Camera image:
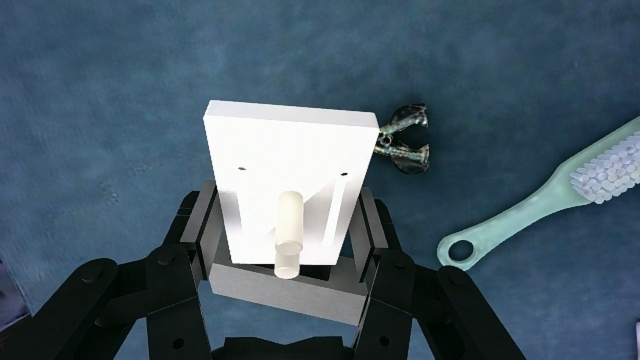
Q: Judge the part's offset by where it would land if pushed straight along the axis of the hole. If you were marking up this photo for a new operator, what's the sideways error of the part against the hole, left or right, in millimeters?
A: Right, 2.4 mm
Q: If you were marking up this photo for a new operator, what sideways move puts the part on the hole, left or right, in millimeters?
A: Left, 2.4 mm
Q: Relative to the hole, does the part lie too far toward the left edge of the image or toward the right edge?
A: It lies too far toward the right edge.
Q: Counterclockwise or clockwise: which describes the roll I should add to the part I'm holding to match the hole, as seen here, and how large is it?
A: Clockwise, 13°.
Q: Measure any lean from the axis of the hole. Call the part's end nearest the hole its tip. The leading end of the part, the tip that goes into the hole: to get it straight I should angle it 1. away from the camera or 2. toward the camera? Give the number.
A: 2
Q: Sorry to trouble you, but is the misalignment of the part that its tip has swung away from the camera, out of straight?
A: Yes
